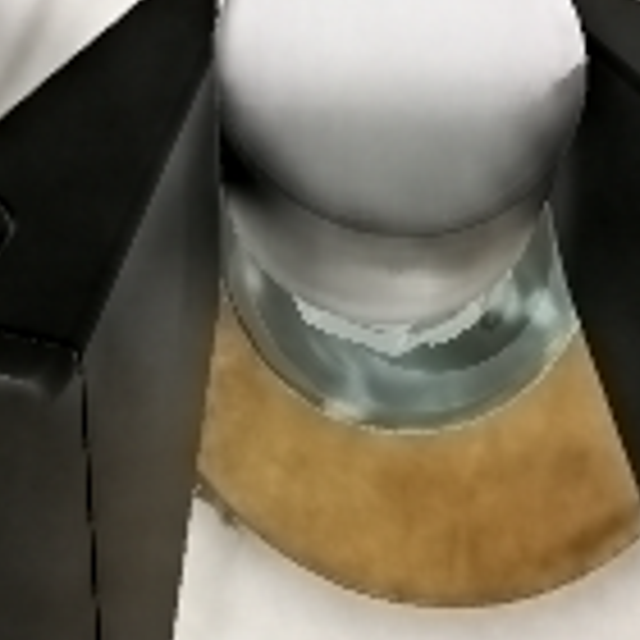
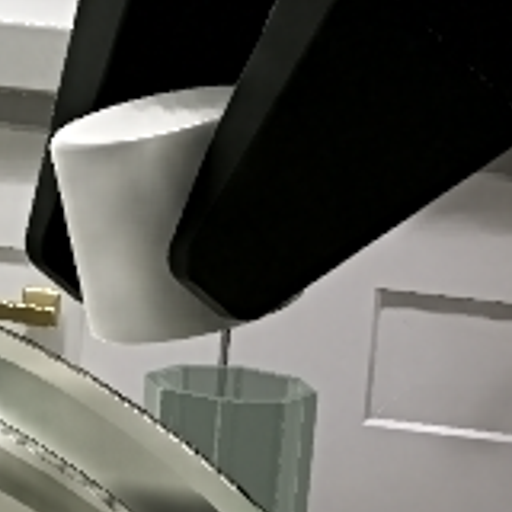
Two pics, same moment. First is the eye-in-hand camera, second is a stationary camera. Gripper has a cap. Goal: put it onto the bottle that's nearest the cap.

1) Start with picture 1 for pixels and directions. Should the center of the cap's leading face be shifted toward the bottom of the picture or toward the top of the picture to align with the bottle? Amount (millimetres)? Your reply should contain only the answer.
down, 4.6 mm

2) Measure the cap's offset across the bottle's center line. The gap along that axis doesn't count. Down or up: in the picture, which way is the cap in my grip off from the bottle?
up

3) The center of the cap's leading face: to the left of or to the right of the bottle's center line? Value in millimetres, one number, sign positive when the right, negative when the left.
0.3

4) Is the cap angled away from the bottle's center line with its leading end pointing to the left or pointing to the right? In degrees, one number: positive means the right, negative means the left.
-7

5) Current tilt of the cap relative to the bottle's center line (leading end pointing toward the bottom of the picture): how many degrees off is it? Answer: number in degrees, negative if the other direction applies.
16

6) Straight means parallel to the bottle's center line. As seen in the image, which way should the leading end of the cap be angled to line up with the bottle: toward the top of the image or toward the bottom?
top
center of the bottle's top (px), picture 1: [384, 229]
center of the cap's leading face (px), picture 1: [380, 162]
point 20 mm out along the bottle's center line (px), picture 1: [366, 226]
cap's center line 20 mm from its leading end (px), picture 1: [398, 52]
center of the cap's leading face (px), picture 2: [199, 309]
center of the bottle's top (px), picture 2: [231, 383]
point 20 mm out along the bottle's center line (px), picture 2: [247, 194]
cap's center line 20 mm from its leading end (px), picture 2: [157, 124]
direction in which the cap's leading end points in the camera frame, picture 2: [0.23, 0.95, 0.21]
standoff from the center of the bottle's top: 8.0 mm
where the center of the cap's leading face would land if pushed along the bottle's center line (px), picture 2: [192, 384]
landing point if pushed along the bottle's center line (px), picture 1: [386, 167]

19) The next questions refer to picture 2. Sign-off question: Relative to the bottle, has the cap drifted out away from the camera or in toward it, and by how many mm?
In toward the camera, 2.4 mm

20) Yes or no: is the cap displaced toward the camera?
Yes
